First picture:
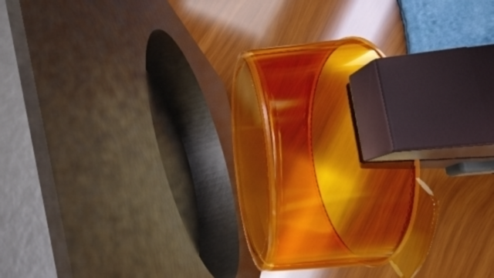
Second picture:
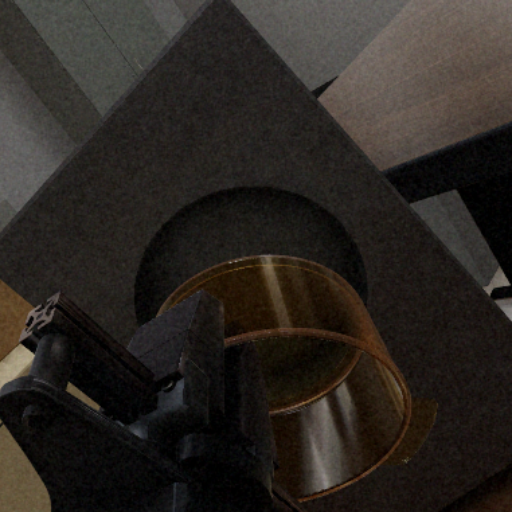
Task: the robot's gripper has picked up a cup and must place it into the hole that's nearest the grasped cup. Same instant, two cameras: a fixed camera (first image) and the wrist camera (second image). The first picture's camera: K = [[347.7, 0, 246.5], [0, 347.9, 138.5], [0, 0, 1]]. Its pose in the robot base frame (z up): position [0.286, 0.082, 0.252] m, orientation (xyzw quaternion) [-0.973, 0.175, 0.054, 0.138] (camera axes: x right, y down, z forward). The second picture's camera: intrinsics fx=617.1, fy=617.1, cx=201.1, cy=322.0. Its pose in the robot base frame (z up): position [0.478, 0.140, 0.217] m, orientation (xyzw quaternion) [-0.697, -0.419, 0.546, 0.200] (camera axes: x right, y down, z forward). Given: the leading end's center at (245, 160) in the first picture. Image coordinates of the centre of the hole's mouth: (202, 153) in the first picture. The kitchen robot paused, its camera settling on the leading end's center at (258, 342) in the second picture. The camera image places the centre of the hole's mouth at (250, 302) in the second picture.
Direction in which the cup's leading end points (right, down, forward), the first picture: [-0.98, 0.08, -0.16]
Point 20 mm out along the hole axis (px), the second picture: (253, 325)
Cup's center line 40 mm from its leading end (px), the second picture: (273, 431)
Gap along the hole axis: 13.0 mm
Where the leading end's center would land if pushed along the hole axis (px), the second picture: (255, 327)
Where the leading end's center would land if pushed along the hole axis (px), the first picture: (212, 169)
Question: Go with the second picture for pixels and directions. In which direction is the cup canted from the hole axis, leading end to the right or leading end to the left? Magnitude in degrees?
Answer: Left, 1.2 deg
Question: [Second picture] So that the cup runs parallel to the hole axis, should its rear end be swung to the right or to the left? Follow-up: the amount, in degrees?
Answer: Left, 1.2 deg
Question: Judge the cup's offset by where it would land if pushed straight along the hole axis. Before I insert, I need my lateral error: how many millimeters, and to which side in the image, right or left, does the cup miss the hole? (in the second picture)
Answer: 0.7 mm, right
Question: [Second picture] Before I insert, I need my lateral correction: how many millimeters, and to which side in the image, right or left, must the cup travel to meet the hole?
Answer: 0.7 mm, left
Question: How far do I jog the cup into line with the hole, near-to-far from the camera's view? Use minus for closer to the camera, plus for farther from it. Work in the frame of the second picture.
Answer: -10.4 mm
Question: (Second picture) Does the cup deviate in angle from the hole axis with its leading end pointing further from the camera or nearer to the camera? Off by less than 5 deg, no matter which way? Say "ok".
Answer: Nearer
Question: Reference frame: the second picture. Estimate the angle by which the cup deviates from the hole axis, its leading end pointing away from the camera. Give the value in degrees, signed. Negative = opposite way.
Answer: -17.7
